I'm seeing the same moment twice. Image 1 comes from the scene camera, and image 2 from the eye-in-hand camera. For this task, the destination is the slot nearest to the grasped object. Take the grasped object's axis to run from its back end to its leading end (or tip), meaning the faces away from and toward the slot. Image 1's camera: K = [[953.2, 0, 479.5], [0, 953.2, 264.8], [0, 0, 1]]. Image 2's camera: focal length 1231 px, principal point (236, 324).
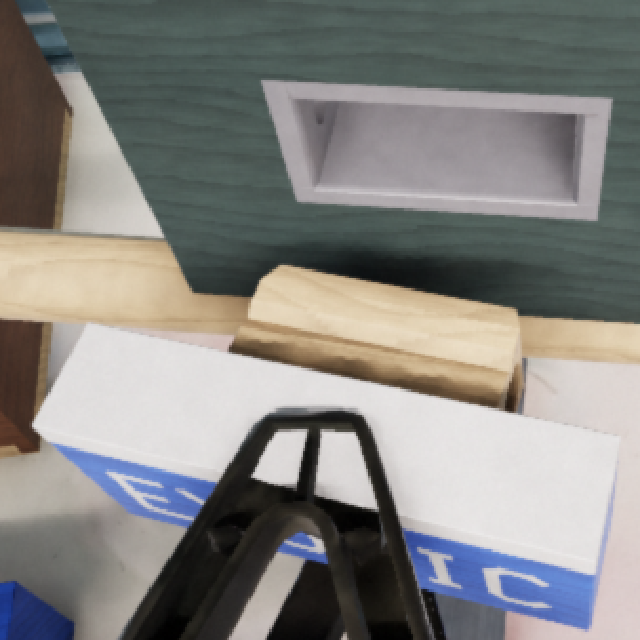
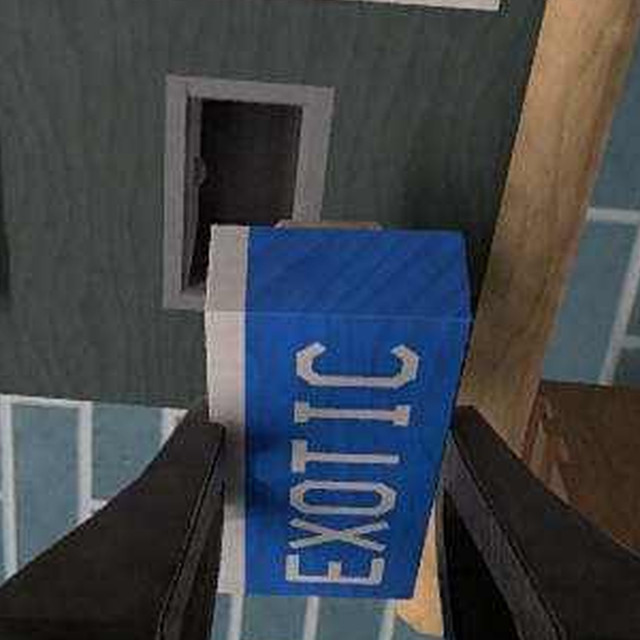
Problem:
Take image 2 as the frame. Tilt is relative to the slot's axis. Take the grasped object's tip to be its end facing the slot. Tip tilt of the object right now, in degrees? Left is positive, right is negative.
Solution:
+2°

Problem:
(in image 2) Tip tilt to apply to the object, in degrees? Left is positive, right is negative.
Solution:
-2°

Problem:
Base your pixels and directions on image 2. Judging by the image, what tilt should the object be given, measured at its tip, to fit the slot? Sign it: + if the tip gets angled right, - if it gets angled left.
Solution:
2°

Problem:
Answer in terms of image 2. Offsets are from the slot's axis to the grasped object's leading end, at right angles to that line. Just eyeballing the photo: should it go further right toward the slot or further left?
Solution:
It should go further left.

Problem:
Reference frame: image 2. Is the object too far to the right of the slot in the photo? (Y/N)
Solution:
Y

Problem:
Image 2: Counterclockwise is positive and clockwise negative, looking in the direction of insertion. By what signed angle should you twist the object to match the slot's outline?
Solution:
-3°

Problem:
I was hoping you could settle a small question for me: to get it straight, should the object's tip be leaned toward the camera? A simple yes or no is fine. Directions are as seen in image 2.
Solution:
No

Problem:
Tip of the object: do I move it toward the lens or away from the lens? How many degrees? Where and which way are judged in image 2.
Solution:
Away from the lens, 9°

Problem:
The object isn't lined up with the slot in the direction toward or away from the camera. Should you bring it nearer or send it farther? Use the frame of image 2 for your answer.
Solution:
Nearer

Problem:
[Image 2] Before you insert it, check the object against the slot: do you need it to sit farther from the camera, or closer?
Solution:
Closer
